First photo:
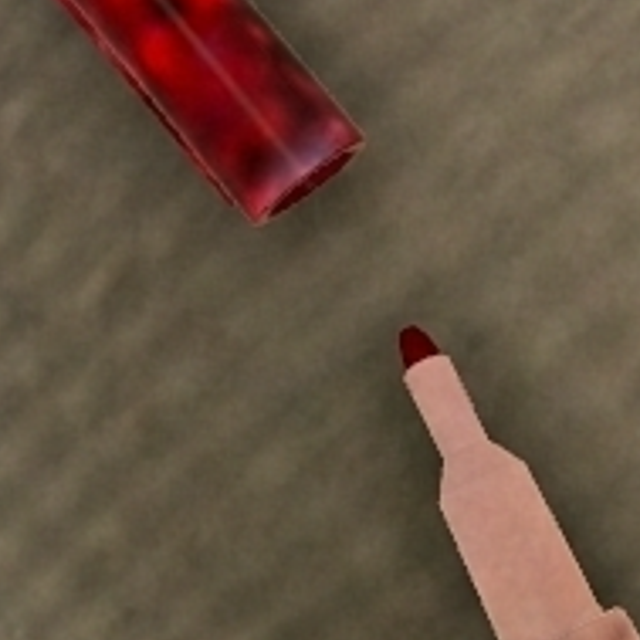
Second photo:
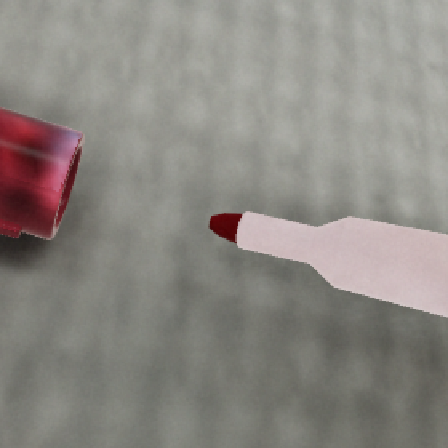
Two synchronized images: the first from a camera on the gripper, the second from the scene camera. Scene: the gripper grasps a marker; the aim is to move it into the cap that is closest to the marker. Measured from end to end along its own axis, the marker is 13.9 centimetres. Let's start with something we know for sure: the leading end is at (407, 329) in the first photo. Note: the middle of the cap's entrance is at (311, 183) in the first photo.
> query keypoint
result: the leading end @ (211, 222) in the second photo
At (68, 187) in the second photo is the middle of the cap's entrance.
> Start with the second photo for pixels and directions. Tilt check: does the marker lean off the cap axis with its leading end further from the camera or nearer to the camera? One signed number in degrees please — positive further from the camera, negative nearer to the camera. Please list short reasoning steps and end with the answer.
If it were straight, the marker would be seen about 95° from end-on
It's seen about 74° from end-on
Its back end leans 95 - 74 = 21° nearer to the camera, so its leading end points further from the camera
Answer: 21
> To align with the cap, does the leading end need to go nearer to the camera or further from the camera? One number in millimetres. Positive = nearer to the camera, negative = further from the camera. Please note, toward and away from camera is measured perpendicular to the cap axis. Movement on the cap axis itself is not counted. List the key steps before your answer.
The second photo: leading end at (211, 222), cap at (68, 187)
The first photo: leading end at (407, 329), cap at (311, 183)
Let g be the gap along the axis, d the offset away from the second photo's camera, and s the offset downward in the second photo
s ≈ -1.1 mm
In the second photo it looks 19.4 mm out along the axis: 1.0 g + 0.08 d = 19.4
In the first photo it looks -1.7 mm across the axis (right is positive): 0.7 d - 0.71 s = -1.7
Solving: g = 19.7 mm, d = -3.5 mm
Answer: -3.5
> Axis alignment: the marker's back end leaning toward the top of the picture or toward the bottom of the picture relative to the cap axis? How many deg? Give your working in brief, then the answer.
Leading end at (211, 222)
20 mm back along its center line: (349, 253)
If it were straight, that would be at (342, 263)
The difference has a component of 10.8 px toward the top of the picture
At about 7.03 px/mm, that's 10.8 / 7.03 = 1.5 mm
Its back end leans asin(1.5 / 20) = 4° that way, so its leading end points toward the bottom of the picture
Answer: Up, 4°
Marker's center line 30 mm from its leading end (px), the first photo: (527, 577)
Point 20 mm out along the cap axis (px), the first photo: (421, 321)
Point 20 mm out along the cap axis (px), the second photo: (208, 230)
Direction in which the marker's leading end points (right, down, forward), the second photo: [-0.97, -0.22, 0.10]
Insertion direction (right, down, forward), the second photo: [-0.92, -0.28, -0.26]
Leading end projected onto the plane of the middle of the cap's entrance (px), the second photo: (69, 178)
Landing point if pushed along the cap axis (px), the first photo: (296, 190)
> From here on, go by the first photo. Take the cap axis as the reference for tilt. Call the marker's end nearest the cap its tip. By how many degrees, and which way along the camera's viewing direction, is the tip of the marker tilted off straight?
18° away from the camera
